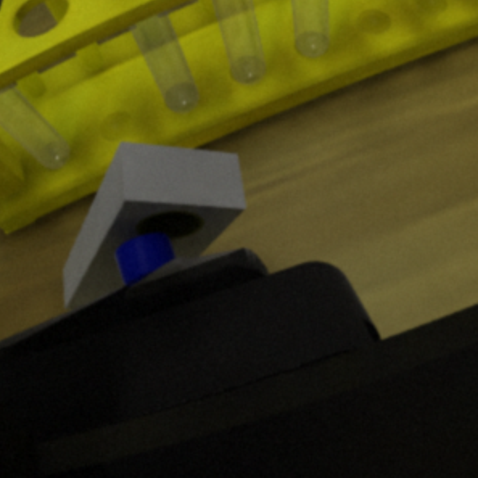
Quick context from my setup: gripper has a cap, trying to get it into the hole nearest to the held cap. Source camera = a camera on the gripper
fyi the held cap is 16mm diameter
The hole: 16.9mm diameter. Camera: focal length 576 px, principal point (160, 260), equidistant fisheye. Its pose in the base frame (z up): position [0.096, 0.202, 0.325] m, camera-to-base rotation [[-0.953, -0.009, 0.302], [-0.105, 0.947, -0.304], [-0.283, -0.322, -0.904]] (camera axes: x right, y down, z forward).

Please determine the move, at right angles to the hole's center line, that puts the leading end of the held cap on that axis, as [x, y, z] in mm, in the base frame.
[-9.0, -1.8, 1.7]
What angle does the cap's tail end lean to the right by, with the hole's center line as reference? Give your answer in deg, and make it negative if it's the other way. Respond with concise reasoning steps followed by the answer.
Leading end at (141, 243)
10 mm back along its center line: (152, 276)
If it were straight, that would be at (143, 277)
The difference has a component of 8.3 px to the right
At about 3.64 px/mm, that's 8.3 / 3.64 = 2.3 mm
Its tail end leans asin(2.3 / 10) = 13° that way, so its leading end points to the left
So: 13
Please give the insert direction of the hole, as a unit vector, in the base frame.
[0.20, -0.98, 0.00]
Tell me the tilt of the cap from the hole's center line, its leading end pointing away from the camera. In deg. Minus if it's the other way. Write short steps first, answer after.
If it were straight, the cap would be seen about 67° from end-on
It's seen about 74° from end-on
Its tail end leans 74 - 67 = 7° further from the camera, so its leading end points nearer to the camera
So: -7
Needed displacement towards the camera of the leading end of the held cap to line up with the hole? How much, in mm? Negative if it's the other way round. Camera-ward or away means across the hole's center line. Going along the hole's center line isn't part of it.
4.0
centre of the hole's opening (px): (169, 226)
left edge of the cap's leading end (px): (113, 252)
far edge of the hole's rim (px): (170, 238)
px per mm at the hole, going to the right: 3.6
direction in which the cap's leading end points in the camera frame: [-0.32, -0.92, 0.24]
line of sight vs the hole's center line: 66°
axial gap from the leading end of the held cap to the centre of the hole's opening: 2.8 mm
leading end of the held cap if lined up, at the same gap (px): (170, 235)
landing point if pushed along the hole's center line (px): (140, 234)
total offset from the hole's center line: 9.4 mm
